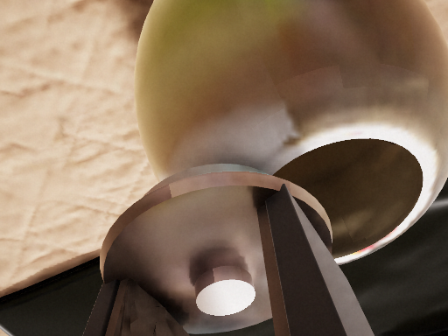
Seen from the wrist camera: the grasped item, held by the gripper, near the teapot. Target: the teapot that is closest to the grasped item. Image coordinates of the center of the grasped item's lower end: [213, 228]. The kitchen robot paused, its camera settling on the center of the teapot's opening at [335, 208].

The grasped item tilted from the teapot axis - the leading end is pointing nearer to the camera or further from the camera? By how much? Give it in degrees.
Further, 3 degrees
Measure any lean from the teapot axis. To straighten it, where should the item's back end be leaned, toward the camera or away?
It should be leaned away from the camera.
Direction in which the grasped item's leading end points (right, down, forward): [-0.15, -0.63, 0.76]
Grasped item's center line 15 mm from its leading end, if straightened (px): [225, 289]
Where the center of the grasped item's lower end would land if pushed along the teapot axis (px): [213, 224]
